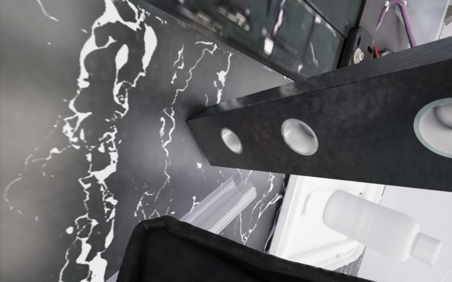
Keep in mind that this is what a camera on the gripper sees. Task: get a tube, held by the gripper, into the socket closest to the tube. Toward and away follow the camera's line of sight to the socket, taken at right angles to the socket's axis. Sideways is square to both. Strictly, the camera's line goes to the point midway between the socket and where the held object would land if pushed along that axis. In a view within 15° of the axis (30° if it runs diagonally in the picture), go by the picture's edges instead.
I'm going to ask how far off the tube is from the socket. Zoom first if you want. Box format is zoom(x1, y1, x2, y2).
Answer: zoom(170, 92, 360, 282)
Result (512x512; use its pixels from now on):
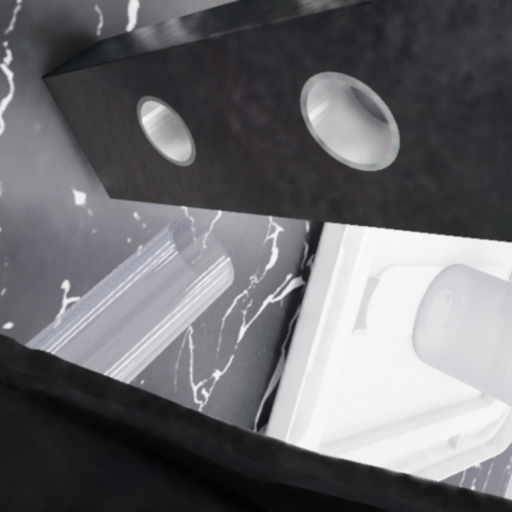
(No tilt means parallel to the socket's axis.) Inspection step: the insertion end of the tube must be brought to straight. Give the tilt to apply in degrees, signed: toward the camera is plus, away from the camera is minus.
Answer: 6°
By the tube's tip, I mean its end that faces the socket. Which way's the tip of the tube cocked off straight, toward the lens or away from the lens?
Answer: Away
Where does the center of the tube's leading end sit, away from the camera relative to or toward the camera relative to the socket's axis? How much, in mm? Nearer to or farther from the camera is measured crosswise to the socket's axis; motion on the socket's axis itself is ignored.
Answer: Away, 2.1 mm
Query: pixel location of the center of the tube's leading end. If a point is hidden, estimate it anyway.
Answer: (200, 253)
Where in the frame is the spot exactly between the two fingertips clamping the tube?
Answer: (66, 390)
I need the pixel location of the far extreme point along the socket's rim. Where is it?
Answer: (324, 142)
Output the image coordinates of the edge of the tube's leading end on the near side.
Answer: (217, 238)
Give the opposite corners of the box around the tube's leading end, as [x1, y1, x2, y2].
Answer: [168, 218, 233, 288]
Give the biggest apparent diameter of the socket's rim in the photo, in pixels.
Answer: 101 px
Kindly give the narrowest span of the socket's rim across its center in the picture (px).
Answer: 65 px
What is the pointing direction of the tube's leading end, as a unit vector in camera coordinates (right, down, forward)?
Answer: [0.68, -0.49, 0.55]
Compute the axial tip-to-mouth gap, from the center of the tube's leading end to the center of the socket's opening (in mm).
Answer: 34.4 mm
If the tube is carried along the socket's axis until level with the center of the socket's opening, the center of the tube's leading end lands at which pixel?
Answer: (341, 128)
